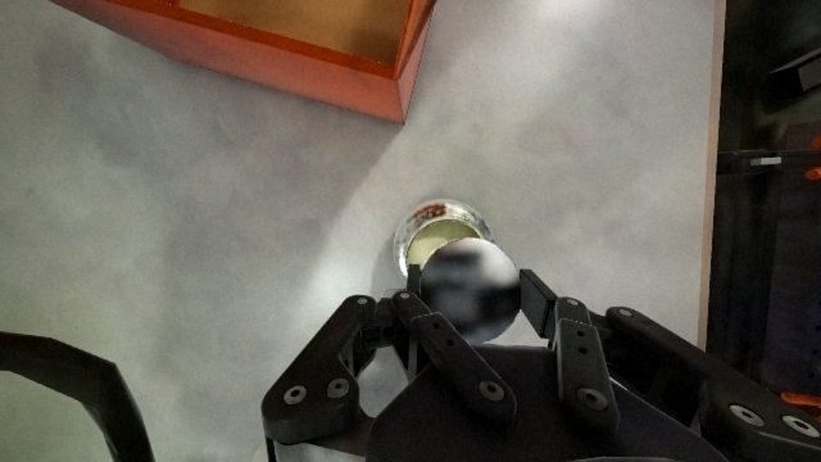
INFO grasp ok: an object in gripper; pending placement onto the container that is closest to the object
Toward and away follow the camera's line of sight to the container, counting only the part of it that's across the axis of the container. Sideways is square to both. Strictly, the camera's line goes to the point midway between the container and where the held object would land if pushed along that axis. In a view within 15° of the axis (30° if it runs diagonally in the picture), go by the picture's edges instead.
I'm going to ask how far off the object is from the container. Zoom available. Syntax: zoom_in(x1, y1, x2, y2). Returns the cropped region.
zoom_in(390, 180, 590, 380)
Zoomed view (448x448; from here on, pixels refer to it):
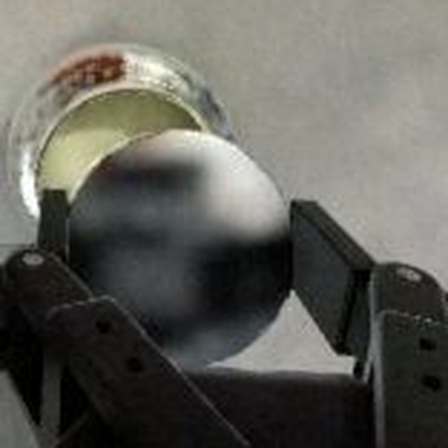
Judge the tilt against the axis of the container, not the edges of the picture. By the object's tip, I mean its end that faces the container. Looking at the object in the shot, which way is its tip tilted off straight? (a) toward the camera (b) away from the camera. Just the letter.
b
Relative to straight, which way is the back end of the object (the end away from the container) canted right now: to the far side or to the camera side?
Camera side
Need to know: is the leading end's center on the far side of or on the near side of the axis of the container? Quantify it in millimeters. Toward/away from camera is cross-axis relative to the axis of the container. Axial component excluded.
Far side, 16.3 mm
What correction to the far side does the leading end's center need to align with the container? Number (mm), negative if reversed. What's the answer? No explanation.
-16.3
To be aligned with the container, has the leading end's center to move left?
Yes
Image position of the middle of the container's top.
[131, 184]
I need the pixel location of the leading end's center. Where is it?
[170, 241]
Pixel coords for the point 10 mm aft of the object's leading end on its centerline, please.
[177, 246]
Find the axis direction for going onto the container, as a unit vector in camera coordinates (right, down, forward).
[0.01, -0.17, 0.99]
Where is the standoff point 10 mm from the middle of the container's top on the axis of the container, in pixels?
[136, 194]
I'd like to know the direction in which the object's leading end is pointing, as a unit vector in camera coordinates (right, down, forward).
[0.02, 0.07, 1.00]
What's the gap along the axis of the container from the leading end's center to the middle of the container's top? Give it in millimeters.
Hard to tell from this far: about 2 to 21 mm. A closer look would settle it.
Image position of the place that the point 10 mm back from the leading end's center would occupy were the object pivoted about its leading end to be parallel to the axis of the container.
[177, 255]
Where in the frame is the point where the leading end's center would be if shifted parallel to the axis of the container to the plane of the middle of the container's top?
[162, 226]
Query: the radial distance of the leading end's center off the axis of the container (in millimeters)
16.5 mm
